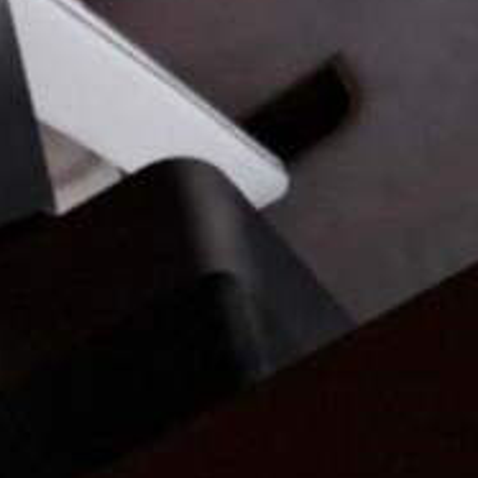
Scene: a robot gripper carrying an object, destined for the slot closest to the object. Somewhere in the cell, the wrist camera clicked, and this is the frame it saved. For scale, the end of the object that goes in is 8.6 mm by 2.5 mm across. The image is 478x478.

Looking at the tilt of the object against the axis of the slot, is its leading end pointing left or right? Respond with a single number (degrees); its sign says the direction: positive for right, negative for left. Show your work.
Leading end at (253, 199)
30 mm back along its center line: (98, 98)
If it were straight, that would be at (91, 91)
The difference has a component of 6.1 px right
At about 12.2 px/mm, that's 6.1 / 12.2 = 0.5 mm
Its back end leans asin(0.5 / 30) = 1° that way, so its leading end points left
Final answer: -1
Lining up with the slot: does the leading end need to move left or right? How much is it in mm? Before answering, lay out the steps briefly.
Leading end at (253, 199), slot at (289, 125)
Gap along the axis ≈ 12.8 mm
Pushed straight in, it lands at (312, 238)
Its miss has a component of 19.3 px right
Scale that way ≈ 10.72 px/mm
Offset = 19.3 / 10.72 = 1.8 mm
Final answer: 1.8 mm left
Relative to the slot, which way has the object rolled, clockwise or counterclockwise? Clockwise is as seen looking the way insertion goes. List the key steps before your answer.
Across its leading end, its midline runs from (214, 219) to (291, 179)
Matched to the slot, that would run from (216, 223) to (290, 175)
So it's rolled about 6° clockwise
Final answer: clockwise
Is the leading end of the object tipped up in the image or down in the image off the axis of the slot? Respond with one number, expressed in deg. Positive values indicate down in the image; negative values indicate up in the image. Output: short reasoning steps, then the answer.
Leading end at (253, 199)
30 mm back along its center line: (98, 98)
If it were straight, that would be at (91, 91)
The difference has a component of 8.4 px down in the image
At about 12.67 px/mm, that's 8.4 / 12.67 = 0.7 mm
Its back end leans asin(0.7 / 30) = 1° that way, so its leading end points up in the image
Final answer: -1
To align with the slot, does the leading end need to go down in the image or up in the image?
up
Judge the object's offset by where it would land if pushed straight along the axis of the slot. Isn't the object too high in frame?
No
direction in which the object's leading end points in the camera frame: [0.44, 0.28, 0.85]
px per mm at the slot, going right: 10.6
